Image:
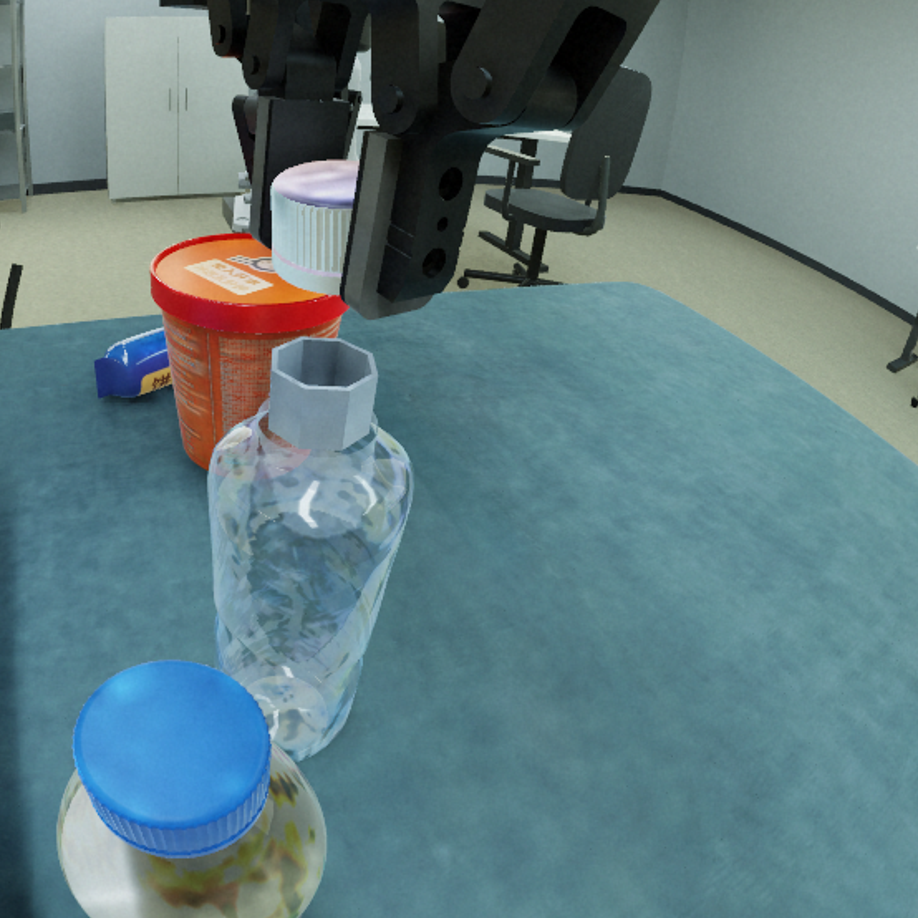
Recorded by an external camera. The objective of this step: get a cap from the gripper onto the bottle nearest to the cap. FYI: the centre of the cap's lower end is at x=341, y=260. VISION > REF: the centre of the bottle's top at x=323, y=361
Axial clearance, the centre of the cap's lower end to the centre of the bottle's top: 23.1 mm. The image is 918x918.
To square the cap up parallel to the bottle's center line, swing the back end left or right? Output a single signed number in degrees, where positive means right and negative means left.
3
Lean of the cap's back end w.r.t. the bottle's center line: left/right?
left
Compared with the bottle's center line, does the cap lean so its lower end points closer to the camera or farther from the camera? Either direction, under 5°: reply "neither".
farther
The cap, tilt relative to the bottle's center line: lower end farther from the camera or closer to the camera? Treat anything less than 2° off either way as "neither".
farther
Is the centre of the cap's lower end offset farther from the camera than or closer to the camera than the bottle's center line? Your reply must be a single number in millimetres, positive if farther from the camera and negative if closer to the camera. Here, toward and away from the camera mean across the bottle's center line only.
8
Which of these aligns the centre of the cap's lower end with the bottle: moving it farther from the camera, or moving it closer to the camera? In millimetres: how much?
8 mm closer
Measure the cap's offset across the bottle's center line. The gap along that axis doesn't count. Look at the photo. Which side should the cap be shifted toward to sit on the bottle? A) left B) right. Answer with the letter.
A
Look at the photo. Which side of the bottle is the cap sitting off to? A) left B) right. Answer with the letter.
B
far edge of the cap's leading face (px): x=342, y=232
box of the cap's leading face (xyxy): [272, 232, 409, 296]
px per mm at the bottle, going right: 4.2
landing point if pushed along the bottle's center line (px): x=332, y=347
